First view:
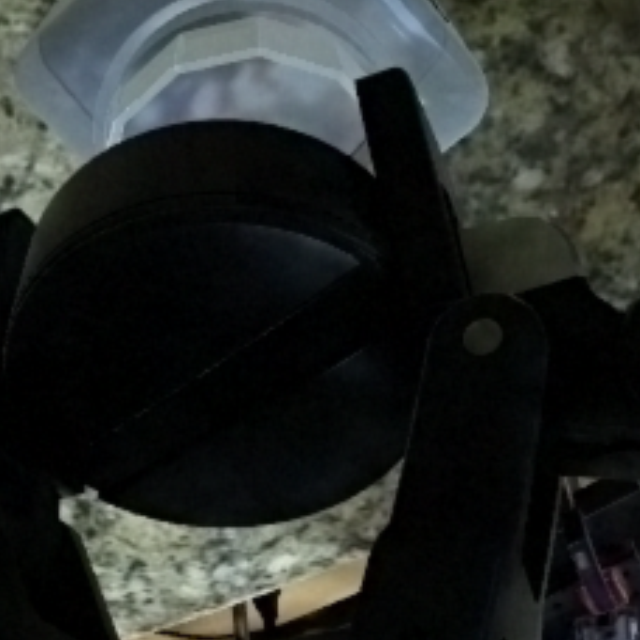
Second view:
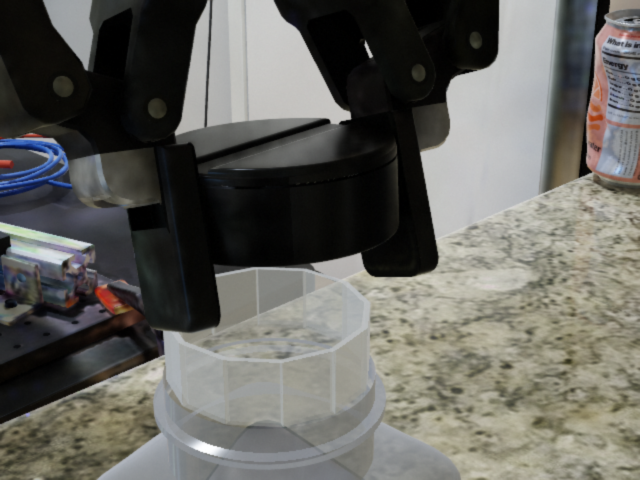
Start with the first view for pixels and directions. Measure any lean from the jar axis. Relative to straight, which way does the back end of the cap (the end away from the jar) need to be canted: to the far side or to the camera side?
Camera side
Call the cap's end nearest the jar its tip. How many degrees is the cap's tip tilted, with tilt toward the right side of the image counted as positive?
-2°
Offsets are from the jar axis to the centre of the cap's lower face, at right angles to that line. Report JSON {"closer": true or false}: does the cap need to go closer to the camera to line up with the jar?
{"closer": true}
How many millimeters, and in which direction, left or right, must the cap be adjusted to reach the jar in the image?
3.9 mm, right
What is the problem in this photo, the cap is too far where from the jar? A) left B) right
A
